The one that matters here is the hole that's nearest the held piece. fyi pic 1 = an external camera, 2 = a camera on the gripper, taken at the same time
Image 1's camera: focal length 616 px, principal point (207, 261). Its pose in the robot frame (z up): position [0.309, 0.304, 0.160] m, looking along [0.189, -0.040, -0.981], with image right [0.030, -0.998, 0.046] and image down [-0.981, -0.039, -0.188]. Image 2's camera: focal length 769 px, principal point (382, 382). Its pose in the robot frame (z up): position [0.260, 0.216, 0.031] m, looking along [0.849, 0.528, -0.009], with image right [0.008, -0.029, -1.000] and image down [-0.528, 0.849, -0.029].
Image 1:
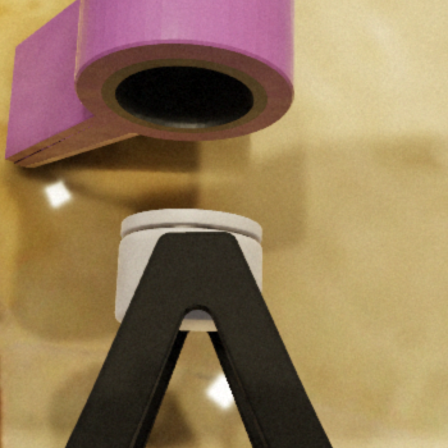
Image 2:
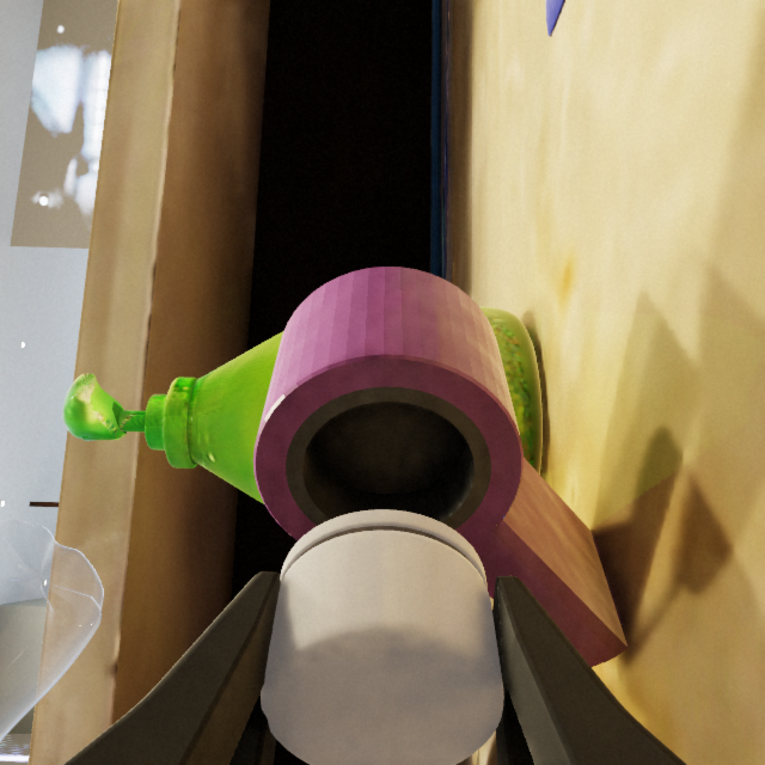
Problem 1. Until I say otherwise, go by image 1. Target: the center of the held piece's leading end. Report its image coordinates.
(191, 227)
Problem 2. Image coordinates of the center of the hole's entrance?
(184, 100)
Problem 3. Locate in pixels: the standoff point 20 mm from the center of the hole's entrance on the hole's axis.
(181, 184)
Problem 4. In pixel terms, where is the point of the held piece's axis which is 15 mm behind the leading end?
(189, 295)
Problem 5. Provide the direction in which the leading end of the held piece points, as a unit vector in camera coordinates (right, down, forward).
[0.03, -0.98, 0.19]
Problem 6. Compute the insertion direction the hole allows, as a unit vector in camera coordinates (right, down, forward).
[0.03, -0.98, 0.19]
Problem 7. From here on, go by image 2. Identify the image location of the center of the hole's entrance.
(388, 473)
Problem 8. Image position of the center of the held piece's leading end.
(383, 586)
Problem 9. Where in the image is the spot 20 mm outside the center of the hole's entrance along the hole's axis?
(388, 551)
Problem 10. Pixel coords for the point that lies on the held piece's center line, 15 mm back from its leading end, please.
(382, 671)
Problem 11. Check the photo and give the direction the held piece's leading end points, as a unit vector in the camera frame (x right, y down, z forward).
[0.01, -0.53, 0.85]
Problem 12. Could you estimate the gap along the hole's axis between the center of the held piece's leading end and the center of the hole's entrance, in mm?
30.1 mm
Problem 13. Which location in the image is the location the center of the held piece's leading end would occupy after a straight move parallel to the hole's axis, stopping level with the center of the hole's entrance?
(384, 461)
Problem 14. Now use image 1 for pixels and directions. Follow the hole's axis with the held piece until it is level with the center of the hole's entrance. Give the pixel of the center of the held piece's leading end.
(196, 99)
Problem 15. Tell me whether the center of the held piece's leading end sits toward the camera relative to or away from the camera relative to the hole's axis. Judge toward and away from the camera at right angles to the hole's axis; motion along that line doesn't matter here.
toward
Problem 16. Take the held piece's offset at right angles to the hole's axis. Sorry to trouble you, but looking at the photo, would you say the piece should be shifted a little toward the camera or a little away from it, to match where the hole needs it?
away
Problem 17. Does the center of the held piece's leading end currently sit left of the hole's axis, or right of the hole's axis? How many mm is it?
right, 2.7 mm
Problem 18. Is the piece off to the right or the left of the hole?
It's off to the right.
